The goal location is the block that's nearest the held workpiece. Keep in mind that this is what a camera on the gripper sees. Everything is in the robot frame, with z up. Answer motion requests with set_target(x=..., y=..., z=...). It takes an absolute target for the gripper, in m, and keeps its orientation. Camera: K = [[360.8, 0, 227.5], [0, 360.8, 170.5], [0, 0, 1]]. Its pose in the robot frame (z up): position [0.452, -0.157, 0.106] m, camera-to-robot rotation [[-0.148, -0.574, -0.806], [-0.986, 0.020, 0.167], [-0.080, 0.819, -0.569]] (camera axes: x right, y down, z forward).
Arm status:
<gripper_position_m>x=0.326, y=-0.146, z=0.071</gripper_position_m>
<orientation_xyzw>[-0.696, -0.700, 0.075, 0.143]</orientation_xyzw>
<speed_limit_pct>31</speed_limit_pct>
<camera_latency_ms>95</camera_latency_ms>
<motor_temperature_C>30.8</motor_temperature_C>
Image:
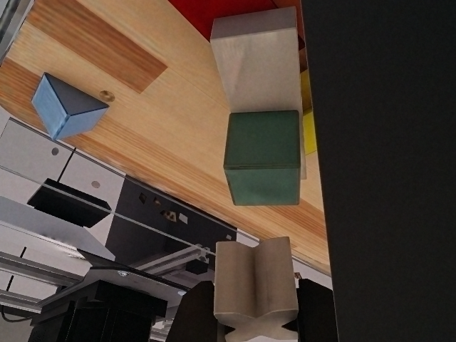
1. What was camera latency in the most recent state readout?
95 ms
